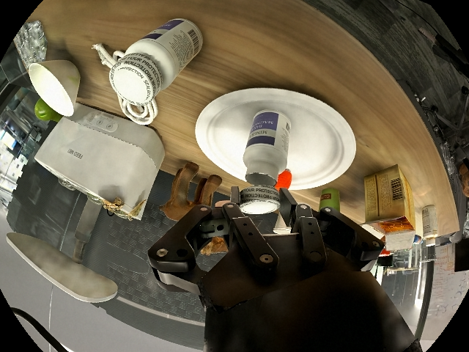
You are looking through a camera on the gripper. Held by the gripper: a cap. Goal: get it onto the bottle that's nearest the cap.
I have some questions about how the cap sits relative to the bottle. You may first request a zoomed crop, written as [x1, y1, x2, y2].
[200, 150, 300, 250]
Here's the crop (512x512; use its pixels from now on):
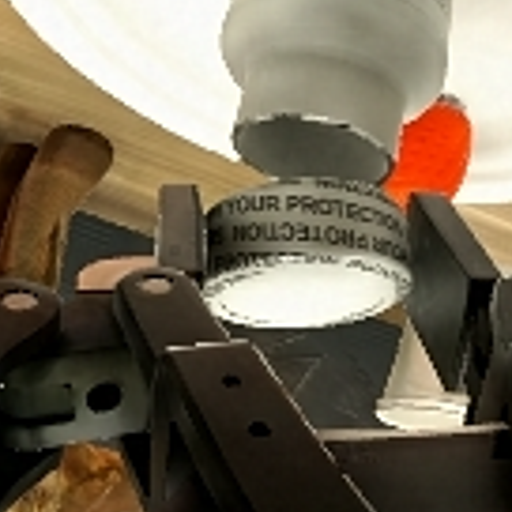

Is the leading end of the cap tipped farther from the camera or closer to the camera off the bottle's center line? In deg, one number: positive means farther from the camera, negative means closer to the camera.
3

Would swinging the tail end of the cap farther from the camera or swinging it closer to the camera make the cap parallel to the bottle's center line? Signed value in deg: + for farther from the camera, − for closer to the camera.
3

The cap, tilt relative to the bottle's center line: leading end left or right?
Left

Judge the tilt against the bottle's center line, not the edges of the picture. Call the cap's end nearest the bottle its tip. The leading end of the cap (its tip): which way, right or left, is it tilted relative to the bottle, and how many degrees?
Left, 15°

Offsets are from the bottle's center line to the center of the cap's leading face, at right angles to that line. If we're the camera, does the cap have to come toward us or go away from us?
toward us

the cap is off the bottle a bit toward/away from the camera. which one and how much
away, 4 mm

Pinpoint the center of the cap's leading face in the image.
x=300, y=220

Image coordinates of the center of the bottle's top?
x=312, y=156

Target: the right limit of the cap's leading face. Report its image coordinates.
x=401, y=218

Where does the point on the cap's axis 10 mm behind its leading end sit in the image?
x=304, y=270

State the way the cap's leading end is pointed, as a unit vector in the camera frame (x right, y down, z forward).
[0.00, -0.87, 0.50]

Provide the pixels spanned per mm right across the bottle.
5.3

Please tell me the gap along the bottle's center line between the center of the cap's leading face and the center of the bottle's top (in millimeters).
12

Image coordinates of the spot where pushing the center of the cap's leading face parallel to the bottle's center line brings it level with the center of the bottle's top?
x=312, y=165

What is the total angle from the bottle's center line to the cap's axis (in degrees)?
15

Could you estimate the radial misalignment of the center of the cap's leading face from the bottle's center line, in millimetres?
4
